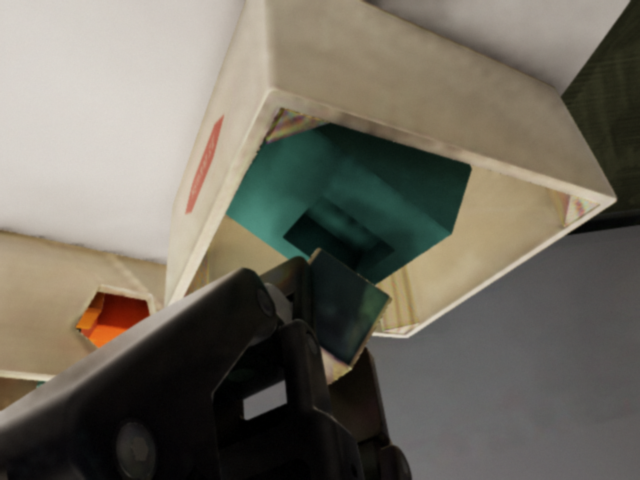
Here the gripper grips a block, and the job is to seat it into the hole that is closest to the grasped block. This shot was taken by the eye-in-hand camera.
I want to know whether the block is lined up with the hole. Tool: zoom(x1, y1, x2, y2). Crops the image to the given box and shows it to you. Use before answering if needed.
zoom(270, 80, 520, 330)
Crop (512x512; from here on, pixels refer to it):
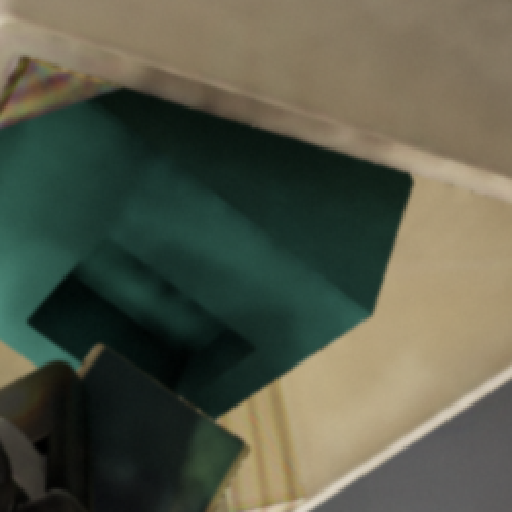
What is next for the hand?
Swing the block's rear end 7° to the right and 8° nearer to the camera, pivoting on its leading end. Roll it 11° clockwise, as seen from its rear end. Shift the block 9.5 mm to the left and 1.7 mm nearer to the camera. Then guide it straight in.
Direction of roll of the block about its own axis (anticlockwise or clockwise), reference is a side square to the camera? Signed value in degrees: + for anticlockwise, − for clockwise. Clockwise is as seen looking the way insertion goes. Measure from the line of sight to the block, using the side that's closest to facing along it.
-2
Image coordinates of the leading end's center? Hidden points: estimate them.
x=150, y=425
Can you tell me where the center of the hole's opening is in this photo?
x=134, y=334
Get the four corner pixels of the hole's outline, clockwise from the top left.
x=104, y=233, x=257, y=348, x=159, y=419, x=24, y=322
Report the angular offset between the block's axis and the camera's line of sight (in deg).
63°
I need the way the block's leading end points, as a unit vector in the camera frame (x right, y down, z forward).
[0.52, -0.69, 0.50]
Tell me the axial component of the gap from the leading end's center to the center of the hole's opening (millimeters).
14.7 mm
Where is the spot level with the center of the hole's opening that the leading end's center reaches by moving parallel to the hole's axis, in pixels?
x=179, y=364
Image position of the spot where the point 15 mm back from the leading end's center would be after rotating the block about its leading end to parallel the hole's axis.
x=117, y=495
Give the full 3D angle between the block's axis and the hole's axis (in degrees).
11°
